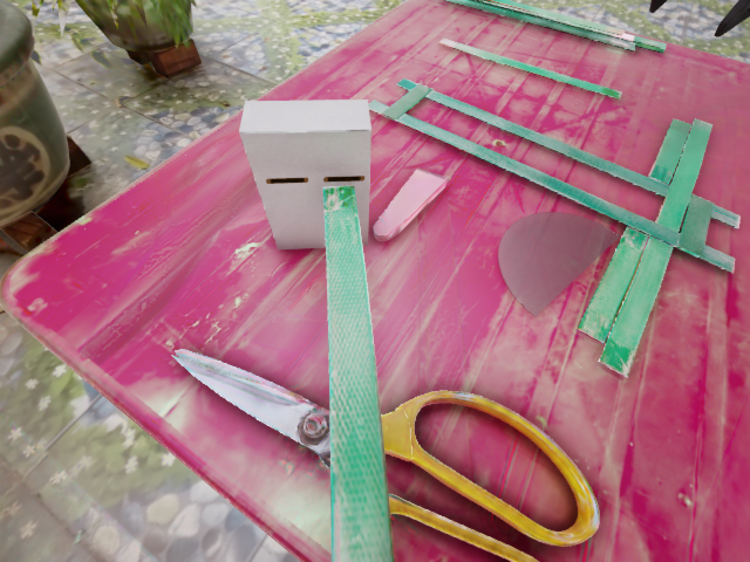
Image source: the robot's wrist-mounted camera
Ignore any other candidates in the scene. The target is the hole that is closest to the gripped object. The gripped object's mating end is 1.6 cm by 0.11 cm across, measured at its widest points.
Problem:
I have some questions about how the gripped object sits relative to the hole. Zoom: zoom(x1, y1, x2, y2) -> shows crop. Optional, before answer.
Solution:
zoom(270, 130, 440, 300)
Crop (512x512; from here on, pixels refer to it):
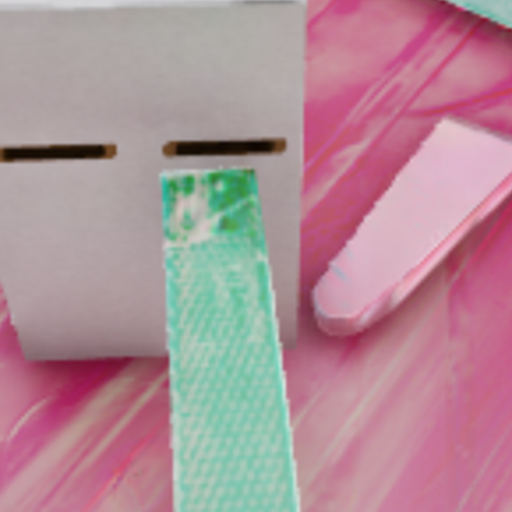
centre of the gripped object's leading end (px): [208, 171]
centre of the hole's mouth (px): [224, 147]
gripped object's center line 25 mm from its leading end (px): [213, 279]
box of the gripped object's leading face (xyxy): [161, 166, 254, 176]
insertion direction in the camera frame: [-0.09, -0.84, 0.53]
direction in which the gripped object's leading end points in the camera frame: [-0.09, -0.81, 0.59]
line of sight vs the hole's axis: 41 degrees
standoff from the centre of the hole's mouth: 12.5 mm
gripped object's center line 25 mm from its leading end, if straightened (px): [213, 287]
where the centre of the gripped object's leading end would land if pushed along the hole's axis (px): [206, 120]
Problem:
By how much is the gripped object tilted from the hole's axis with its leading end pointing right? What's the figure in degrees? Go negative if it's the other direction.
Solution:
0
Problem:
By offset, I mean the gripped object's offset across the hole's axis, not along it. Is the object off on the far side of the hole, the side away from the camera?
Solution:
No
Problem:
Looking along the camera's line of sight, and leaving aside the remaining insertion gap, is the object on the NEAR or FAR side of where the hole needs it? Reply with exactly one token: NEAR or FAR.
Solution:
NEAR
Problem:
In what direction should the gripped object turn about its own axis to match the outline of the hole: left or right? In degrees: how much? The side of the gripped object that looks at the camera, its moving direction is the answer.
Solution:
2 degrees right
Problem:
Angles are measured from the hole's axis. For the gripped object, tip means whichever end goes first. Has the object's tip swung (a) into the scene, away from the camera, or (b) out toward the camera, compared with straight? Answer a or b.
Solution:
a
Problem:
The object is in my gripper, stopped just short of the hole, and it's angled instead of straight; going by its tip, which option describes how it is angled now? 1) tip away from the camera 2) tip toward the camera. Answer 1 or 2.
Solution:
1
